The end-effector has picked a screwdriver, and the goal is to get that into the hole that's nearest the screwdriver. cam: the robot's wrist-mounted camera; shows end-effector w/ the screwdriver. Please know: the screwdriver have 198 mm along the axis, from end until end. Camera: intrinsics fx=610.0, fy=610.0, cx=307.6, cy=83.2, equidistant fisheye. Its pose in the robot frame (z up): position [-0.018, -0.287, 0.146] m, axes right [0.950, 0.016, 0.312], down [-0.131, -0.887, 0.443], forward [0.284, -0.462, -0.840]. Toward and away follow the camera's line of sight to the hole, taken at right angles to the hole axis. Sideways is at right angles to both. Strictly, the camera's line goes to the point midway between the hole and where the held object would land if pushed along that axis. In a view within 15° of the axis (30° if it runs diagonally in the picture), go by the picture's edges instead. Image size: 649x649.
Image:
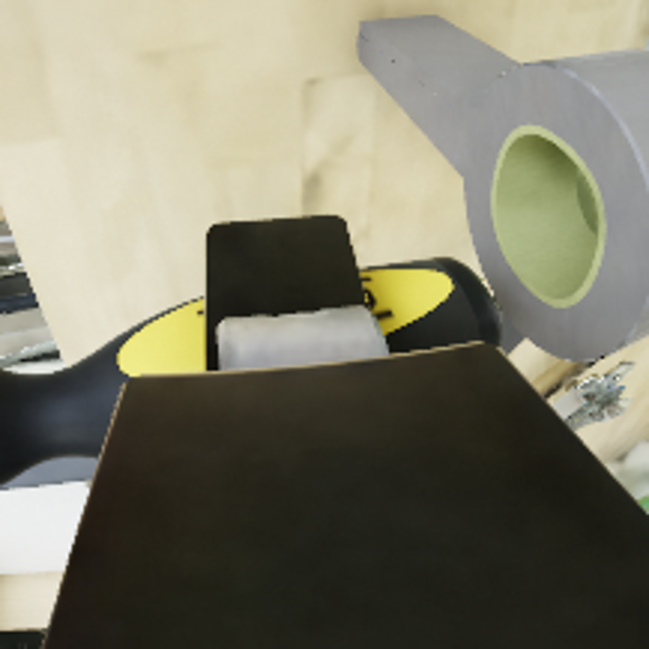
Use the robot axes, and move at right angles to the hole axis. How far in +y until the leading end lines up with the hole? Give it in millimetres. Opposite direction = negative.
16.1

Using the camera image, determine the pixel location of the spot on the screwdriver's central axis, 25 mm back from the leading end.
(347, 356)

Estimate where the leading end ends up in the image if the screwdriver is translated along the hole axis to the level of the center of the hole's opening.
(531, 296)

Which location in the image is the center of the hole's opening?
(542, 217)

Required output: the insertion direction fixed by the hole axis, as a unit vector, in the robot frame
[1.00, -0.01, 0.00]

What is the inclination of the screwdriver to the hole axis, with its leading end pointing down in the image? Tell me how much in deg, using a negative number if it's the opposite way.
-1

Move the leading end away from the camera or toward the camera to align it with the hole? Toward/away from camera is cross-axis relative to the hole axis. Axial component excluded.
Toward

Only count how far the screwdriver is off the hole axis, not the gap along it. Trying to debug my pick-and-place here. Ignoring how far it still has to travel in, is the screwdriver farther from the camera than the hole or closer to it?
Farther

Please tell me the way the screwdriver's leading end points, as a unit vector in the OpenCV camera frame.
[0.94, -0.13, 0.30]

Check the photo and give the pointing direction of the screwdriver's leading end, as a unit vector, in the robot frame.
[1.00, -0.01, -0.02]

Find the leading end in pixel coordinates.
(478, 314)

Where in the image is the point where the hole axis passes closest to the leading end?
(486, 233)
